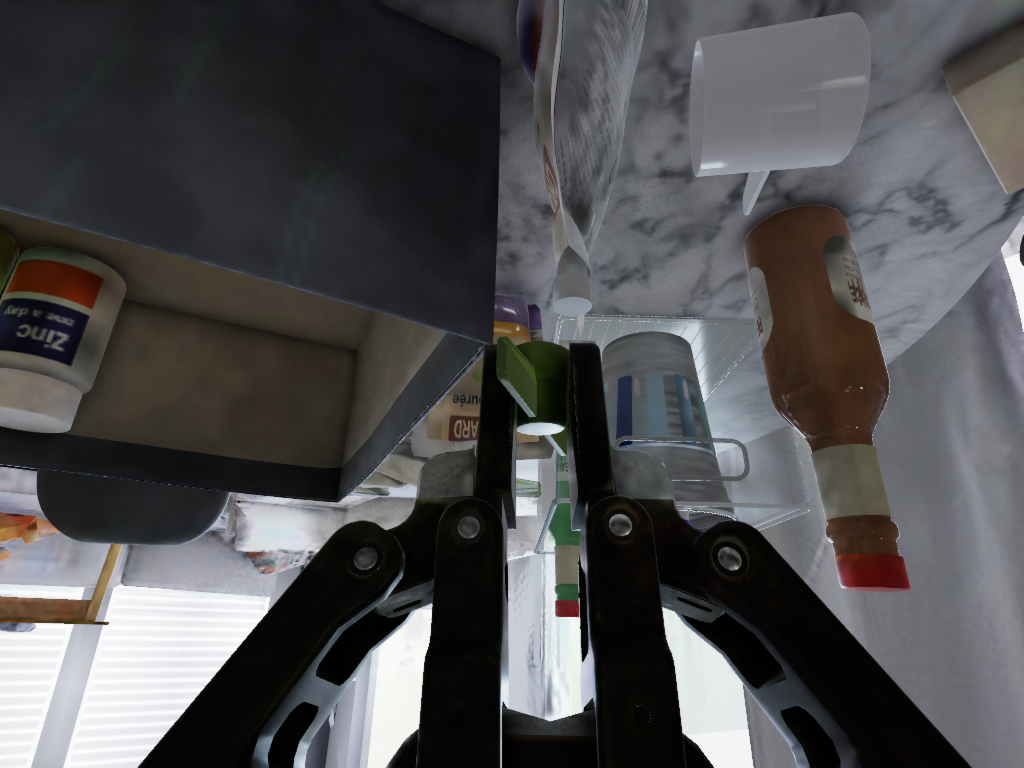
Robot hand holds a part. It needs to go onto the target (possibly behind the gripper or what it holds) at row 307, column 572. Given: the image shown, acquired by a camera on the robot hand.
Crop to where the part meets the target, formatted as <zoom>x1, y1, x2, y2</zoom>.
<zoom>390, 260, 620, 490</zoom>
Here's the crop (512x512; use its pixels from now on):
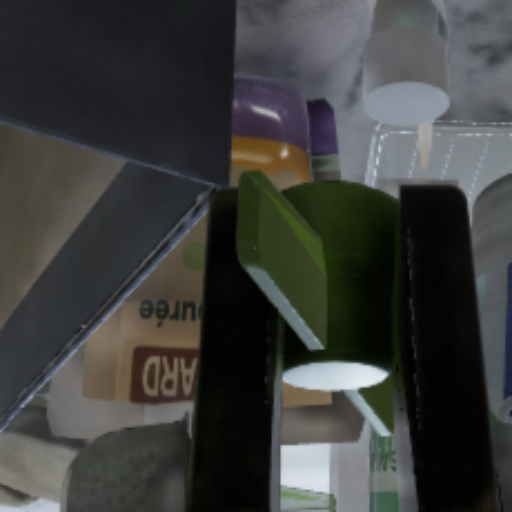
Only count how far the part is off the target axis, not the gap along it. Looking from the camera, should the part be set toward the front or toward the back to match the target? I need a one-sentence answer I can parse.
It should be set toward the front.
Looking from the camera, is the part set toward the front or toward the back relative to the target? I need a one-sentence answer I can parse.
It is set toward the back.
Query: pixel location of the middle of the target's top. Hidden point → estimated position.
(406, 104)
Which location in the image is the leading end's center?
(329, 203)
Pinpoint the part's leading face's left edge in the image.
(254, 205)
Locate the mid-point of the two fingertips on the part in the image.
(332, 239)
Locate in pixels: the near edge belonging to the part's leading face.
(327, 170)
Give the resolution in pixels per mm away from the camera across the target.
4.5
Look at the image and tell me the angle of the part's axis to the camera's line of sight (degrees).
65.6
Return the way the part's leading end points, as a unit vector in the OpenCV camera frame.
[0.01, -0.93, 0.36]
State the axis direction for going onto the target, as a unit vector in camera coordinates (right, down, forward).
[0.03, -0.92, 0.39]
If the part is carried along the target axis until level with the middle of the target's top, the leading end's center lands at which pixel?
(330, 121)
